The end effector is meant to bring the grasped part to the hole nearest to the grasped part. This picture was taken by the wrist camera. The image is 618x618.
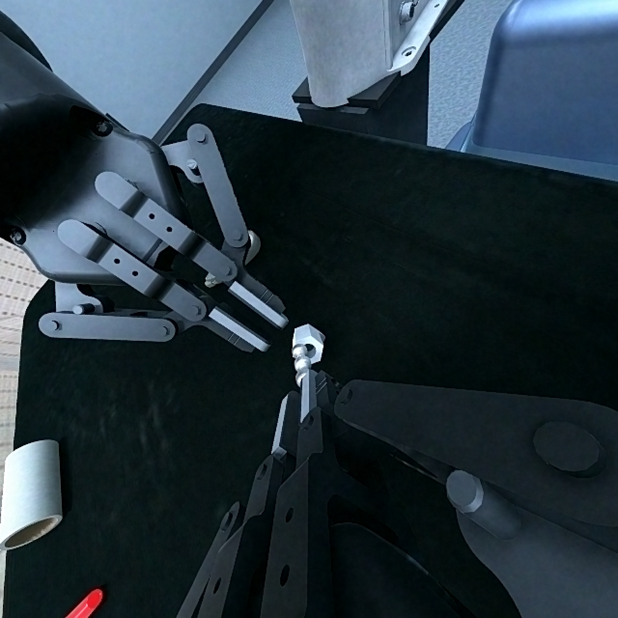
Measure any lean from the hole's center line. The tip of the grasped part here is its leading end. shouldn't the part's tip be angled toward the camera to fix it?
no

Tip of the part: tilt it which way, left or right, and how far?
4° to the right

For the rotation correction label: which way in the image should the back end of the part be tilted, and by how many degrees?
Left, 4°

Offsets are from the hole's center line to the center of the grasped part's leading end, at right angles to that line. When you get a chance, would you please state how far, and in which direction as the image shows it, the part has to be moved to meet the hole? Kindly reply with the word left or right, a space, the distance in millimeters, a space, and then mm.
right 6 mm

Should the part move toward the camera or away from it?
away

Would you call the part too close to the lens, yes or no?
Yes

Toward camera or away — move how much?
3 mm away from the camera.
